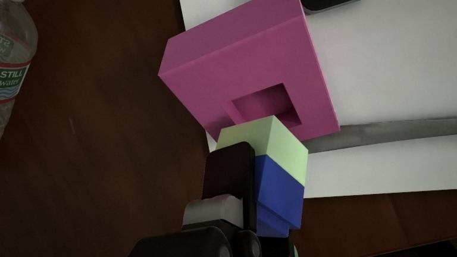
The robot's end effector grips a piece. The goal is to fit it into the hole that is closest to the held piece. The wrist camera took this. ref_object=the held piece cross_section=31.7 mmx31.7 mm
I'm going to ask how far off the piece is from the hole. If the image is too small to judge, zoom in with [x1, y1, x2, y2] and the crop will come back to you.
[160, 30, 320, 190]
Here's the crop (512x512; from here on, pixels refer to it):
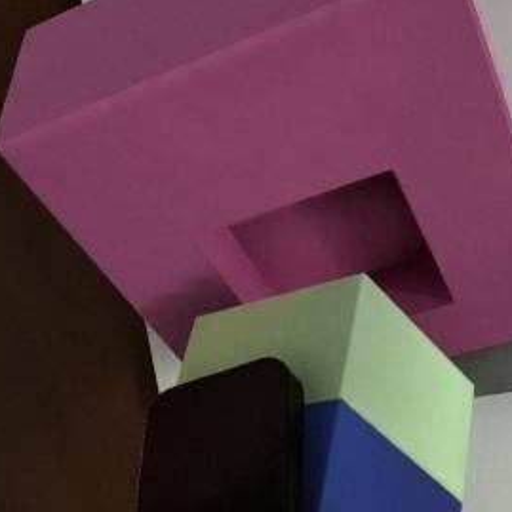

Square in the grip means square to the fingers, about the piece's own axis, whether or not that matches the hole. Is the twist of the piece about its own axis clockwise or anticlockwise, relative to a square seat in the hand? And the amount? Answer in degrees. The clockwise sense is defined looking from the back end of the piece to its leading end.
9 deg anticlockwise

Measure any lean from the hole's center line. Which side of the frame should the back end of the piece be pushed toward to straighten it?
Right

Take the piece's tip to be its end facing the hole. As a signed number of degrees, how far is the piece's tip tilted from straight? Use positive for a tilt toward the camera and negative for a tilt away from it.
+6°

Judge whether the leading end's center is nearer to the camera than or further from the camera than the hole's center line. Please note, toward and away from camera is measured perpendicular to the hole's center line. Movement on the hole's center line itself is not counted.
further

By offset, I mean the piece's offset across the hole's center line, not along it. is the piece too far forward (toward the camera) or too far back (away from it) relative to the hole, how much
too far back, 3.0 mm

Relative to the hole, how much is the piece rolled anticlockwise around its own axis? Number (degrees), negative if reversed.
12

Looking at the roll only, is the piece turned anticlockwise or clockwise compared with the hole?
anticlockwise
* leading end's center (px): (334, 350)
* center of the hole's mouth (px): (328, 271)
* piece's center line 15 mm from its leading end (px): (317, 436)
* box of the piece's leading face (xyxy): [194, 270, 475, 411]
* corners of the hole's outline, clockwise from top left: (193, 236), (392, 168), (455, 303), (277, 352)
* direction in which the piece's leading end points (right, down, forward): [0.23, -0.83, 0.51]
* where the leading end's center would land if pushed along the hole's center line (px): (329, 283)
